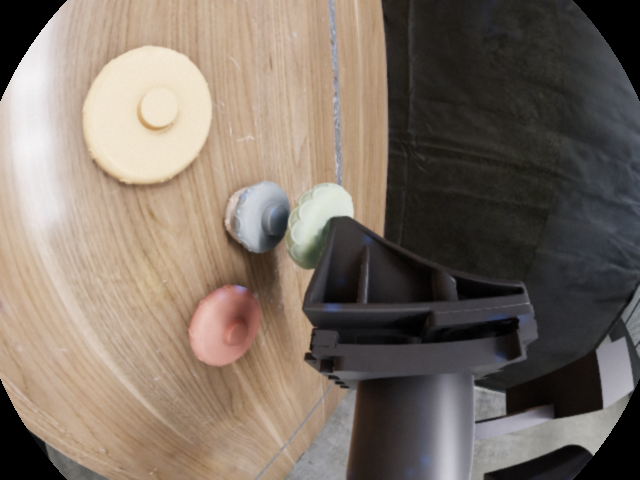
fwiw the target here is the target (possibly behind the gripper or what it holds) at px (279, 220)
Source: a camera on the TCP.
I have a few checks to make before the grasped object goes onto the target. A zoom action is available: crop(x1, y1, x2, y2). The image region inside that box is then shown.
crop(220, 150, 370, 300)
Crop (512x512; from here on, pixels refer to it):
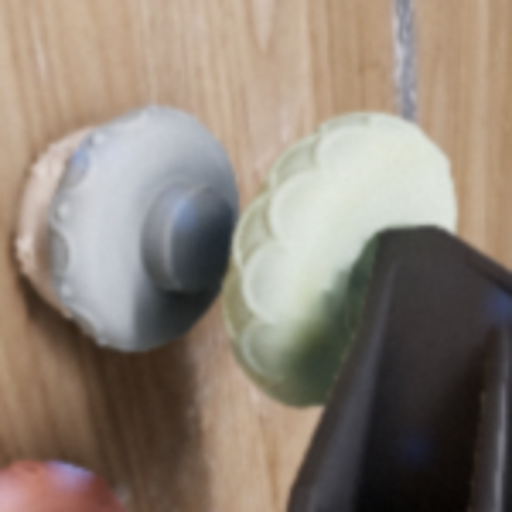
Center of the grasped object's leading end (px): (321, 251)
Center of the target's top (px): (204, 240)
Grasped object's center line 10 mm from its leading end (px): (355, 267)
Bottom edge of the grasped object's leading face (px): (275, 379)
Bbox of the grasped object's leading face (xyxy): [217, 118, 404, 377]
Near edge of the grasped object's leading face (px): (229, 229)
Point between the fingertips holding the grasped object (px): (423, 275)
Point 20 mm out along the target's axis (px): (271, 254)
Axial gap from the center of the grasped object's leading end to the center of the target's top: 29.6 mm
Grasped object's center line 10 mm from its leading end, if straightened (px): (360, 259)
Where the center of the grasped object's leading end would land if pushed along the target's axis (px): (220, 231)

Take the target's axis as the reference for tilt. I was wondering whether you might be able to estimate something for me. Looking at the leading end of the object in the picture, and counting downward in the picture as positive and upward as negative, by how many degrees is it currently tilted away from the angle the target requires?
-10°

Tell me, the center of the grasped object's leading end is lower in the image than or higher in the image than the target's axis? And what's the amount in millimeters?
Higher, 2.9 mm

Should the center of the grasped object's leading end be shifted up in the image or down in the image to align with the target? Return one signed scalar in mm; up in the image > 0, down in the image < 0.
-2.9

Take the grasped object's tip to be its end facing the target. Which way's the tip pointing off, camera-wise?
Away from the camera.

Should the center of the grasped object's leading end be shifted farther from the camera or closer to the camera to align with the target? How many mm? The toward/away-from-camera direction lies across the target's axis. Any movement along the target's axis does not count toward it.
Closer, 5.3 mm
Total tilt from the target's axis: 11°
